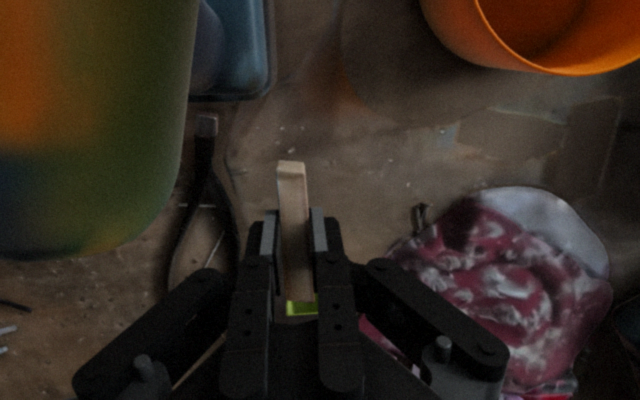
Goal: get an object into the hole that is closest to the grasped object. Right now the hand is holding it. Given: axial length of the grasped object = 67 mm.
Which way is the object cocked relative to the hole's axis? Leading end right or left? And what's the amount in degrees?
left, 6°
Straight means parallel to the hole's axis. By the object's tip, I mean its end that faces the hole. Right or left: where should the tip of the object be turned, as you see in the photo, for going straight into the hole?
right
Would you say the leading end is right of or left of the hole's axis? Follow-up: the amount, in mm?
left, 2.0 mm
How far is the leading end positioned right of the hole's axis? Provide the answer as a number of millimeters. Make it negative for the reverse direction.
-2.0
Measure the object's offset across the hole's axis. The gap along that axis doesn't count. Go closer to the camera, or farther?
Farther.
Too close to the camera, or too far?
Too close.
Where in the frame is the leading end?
(300, 294)
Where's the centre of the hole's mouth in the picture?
(305, 300)
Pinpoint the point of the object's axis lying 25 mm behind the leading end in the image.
(298, 248)
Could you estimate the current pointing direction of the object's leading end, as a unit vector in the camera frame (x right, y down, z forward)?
[0.04, 0.95, 0.32]
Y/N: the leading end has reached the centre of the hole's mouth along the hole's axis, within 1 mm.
no
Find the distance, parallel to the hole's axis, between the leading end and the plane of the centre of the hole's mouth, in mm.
15.7 mm
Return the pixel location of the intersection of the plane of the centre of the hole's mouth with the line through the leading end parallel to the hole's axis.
(305, 321)
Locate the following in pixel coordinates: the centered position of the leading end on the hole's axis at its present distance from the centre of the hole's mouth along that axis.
(301, 275)
